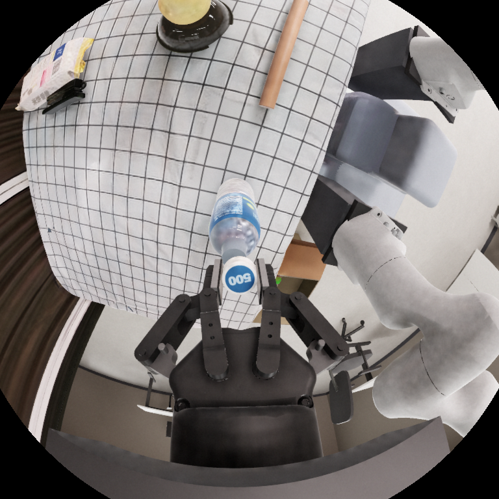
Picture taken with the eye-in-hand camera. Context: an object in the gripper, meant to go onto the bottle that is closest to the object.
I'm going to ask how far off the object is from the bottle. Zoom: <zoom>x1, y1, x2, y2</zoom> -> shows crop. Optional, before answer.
<zoom>190, 210, 290, 310</zoom>
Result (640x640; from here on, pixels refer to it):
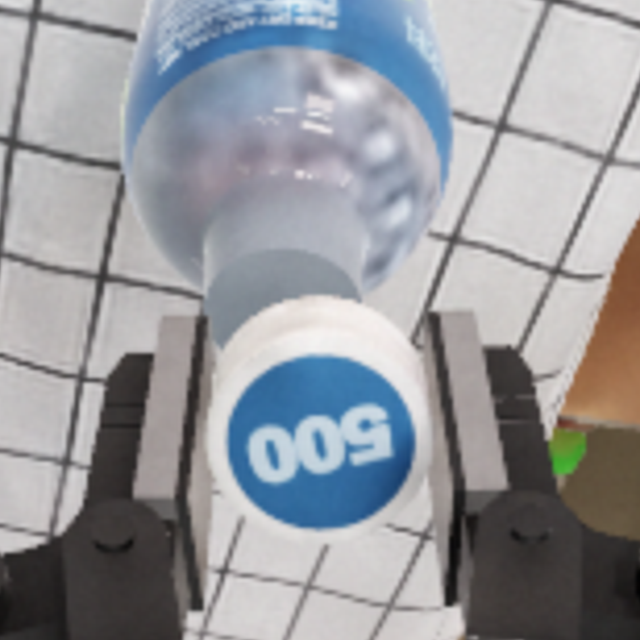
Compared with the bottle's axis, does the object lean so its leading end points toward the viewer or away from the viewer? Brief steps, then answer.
If it were straight, the object would be seen about 42° from end-on
It's seen about 19° from end-on
Its rear end leans 42 - 19 = 23° toward the viewer, so its leading end points away from the viewer
Answer: away
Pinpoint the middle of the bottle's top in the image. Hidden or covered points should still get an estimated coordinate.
(283, 313)
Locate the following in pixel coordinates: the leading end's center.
(319, 401)
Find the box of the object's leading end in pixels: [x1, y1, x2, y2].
[210, 296, 427, 500]
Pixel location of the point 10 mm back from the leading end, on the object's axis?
(320, 425)
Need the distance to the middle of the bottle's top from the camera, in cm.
19.7 cm
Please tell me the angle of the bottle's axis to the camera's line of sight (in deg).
38
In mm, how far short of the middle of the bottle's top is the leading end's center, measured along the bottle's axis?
20.6 mm
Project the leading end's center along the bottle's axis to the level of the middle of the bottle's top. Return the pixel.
(317, 312)
